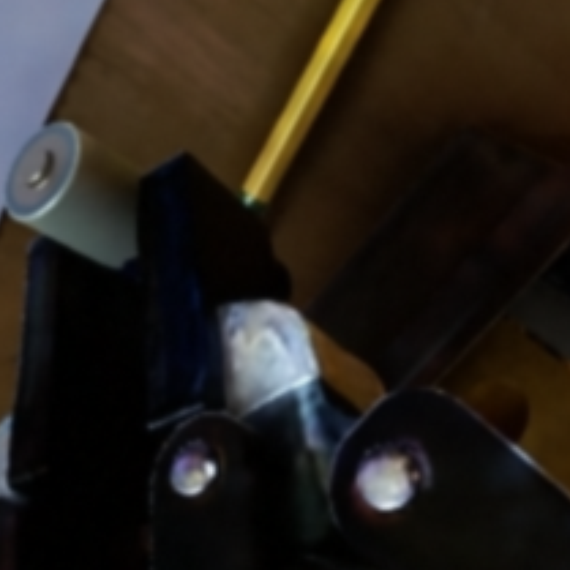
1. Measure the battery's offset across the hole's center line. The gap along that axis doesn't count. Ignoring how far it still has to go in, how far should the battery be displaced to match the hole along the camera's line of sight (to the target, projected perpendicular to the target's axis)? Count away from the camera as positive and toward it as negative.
-6.4 mm
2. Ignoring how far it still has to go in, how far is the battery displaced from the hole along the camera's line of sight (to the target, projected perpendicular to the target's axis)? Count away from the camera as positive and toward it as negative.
+6.4 mm
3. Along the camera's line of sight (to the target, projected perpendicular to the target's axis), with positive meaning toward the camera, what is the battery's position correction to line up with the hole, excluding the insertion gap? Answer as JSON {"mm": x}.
{"mm": 6.4}
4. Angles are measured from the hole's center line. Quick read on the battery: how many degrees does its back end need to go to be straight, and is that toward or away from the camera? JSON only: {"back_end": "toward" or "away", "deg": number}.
{"back_end": "away", "deg": 14.3}
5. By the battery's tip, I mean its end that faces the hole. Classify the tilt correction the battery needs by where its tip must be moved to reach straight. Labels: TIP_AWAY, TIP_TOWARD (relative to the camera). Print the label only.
TIP_TOWARD
